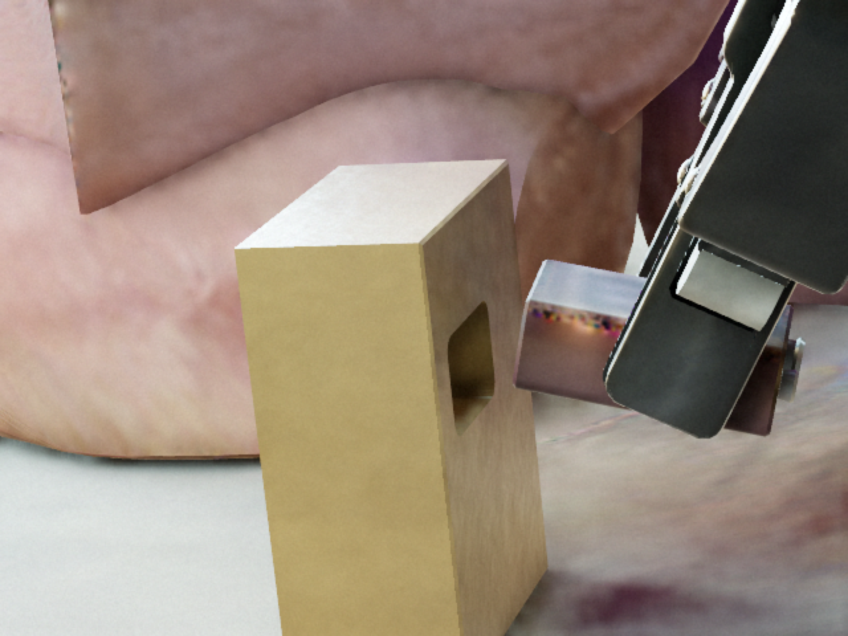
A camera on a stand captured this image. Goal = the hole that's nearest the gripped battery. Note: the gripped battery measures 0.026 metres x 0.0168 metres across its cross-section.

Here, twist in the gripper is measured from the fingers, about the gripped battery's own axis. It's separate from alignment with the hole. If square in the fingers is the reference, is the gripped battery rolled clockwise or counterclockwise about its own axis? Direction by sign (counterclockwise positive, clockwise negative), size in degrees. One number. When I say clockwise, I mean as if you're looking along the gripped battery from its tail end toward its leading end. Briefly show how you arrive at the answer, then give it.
Across its leading end, its midline runs from (521, 366) to (535, 277)
Square in the fingers, that would run from (521, 364) to (534, 279)
So it's rolled about 4° clockwise
So: -4

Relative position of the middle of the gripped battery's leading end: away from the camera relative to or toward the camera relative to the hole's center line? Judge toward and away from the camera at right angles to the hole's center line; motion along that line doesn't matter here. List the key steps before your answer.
Leading end at (528, 322), hole at (471, 367)
Gap along the axis ≈ 9.1 mm
Pushed straight in, it lands at (478, 323)
Its miss has a component of 7.0 px away from the camera
Scale that way ≈ 1.56 px/mm
Offset = 7.0 / 1.56 = 4.5 mm
So: Away

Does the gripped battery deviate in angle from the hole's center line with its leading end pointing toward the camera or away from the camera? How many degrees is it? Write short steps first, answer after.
If it were straight, the gripped battery would be seen about 75° from end-on
It's seen about 85° from end-on
Its tail end leans 85 - 75 = 10° away from the camera, so its leading end points toward the camera
So: Toward, 10°

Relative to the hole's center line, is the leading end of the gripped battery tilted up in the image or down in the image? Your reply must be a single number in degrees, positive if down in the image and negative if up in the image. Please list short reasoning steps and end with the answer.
Leading end at (528, 322)
30 mm back along its center line: (696, 354)
If it were straight, that would be at (696, 318)
The difference has a component of 36.1 px down in the image
At about 5.77 px/mm, that's 36.1 / 5.77 = 6.3 mm
Its tail end leans asin(6.3 / 30) = 12° that way, so its leading end points up in the image
So: -12

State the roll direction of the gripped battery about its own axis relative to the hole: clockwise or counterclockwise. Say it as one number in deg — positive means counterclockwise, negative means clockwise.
3

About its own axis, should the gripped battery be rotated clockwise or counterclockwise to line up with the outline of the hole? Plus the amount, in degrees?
Clockwise, 3°
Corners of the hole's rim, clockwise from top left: (486, 296), (496, 392), (456, 441), (446, 340)
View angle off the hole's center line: 74°
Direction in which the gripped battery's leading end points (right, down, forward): [-0.97, -0.19, 0.12]
